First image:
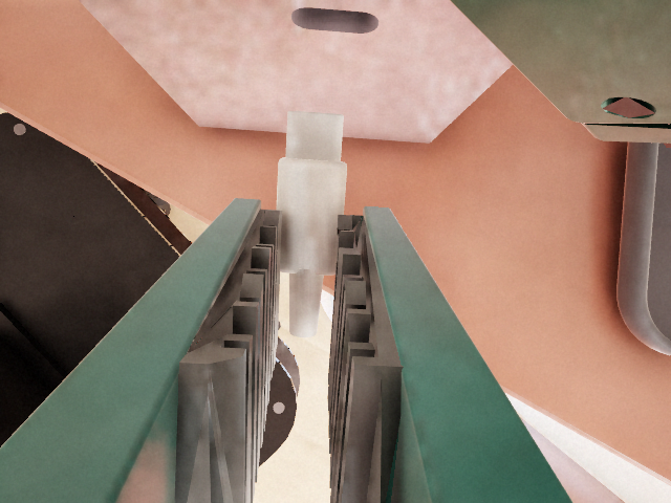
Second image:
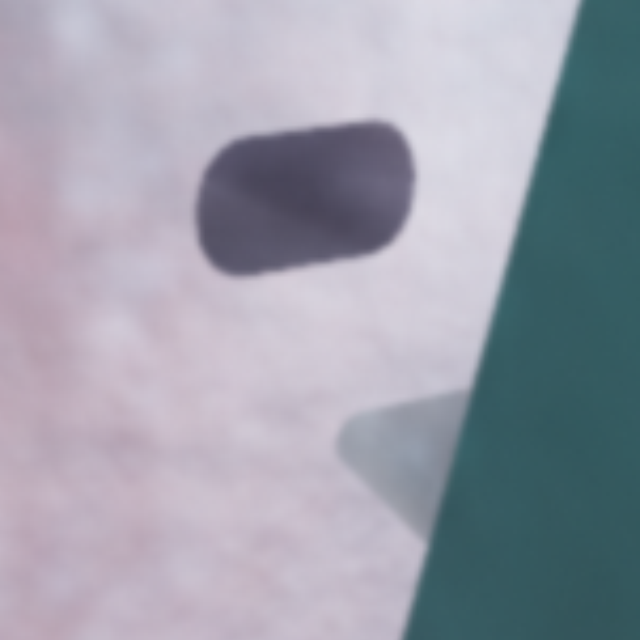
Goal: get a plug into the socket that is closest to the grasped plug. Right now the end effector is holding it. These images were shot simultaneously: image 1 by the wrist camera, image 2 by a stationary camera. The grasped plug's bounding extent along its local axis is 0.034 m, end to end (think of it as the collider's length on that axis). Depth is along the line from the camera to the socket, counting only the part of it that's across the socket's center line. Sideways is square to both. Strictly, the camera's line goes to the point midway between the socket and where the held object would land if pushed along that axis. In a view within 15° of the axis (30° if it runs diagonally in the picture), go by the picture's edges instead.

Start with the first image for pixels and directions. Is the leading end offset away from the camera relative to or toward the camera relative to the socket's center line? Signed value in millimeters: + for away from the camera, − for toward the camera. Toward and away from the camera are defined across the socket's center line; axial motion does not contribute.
6
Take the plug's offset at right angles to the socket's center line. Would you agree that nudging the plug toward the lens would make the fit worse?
No
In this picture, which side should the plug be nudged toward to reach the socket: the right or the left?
It should be nudged toward the right.
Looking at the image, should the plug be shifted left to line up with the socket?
No
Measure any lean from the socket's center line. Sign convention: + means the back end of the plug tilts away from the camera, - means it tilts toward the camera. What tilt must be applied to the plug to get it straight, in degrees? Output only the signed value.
-12.1
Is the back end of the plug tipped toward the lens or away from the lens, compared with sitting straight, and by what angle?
Away from the lens, 12.1°
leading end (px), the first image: [315, 112]
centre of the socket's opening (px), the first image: [335, 21]
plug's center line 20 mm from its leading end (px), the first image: [308, 245]
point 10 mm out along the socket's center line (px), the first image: [330, 95]
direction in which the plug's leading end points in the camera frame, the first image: [0.07, -0.98, -0.21]
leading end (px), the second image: [418, 420]
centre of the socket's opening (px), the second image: [309, 197]
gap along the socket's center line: 11 mm
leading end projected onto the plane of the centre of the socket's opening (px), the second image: [272, 336]
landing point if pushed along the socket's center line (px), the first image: [320, 39]
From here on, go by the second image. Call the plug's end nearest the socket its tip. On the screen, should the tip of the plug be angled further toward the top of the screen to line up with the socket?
No
